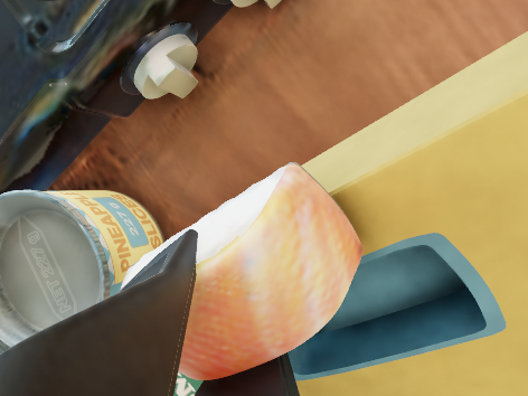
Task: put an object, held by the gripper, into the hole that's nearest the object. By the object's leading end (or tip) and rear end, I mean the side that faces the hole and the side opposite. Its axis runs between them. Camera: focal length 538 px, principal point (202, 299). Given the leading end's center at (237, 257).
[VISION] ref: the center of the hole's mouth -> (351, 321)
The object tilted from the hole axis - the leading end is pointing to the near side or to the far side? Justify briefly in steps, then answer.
If it were straight, the object would be seen about 44° from end-on
It's seen about 39° from end-on
Its rear end leans 44 - 39 = 5° to the near side, so its leading end points to the far side
Answer: Far side
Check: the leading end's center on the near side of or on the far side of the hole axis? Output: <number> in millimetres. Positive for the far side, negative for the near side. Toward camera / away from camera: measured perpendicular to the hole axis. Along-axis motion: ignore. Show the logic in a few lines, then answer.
Leading end at (237, 257), hole at (351, 321)
Gap along the axis ≈ 5.3 mm
Pushed straight in, it lands at (243, 244)
Its miss has a component of 37.8 px to the near side
Scale that way ≈ 2.76 px/mm
Offset = 37.8 / 2.76 = 13.7 mm
Answer: -13.7
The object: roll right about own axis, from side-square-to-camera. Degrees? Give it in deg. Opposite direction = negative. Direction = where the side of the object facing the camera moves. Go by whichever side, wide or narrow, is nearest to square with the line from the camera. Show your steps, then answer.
Across its leading end, its midline runs from (201, 217) to (270, 293)
Square to the camera, that would run from (185, 239) to (289, 275)
So it's rolled about 34° right
Answer: +34
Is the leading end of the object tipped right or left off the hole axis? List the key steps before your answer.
Leading end at (237, 257)
20 mm back along its center line: (218, 310)
If it were straight, that would be at (209, 313)
The difference has a component of 8.0 px right
At about 4.45 px/mm, that's 8.0 / 4.45 = 1.8 mm
Its rear end leans asin(1.8 / 20) = 5° that way, so its leading end points left
Answer: Left
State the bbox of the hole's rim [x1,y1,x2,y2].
[234, 236, 497, 379]
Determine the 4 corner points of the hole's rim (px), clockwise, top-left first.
(234, 314), (430, 236), (497, 329), (297, 379)
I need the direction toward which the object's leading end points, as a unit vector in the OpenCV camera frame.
[0.26, -0.65, 0.72]
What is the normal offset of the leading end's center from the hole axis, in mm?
35.5 mm
